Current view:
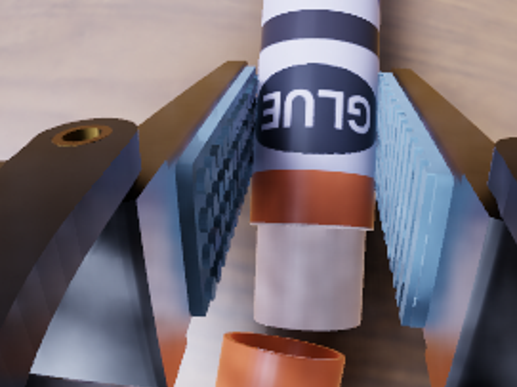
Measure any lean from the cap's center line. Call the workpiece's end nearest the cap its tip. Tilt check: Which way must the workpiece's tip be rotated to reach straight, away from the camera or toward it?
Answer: The tip must be rotated 5° toward the camera.
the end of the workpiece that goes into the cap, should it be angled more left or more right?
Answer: left
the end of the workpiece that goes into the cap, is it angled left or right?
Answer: right
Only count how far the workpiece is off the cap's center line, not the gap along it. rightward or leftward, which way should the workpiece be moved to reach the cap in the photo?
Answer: leftward
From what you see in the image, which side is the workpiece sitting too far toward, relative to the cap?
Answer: The right
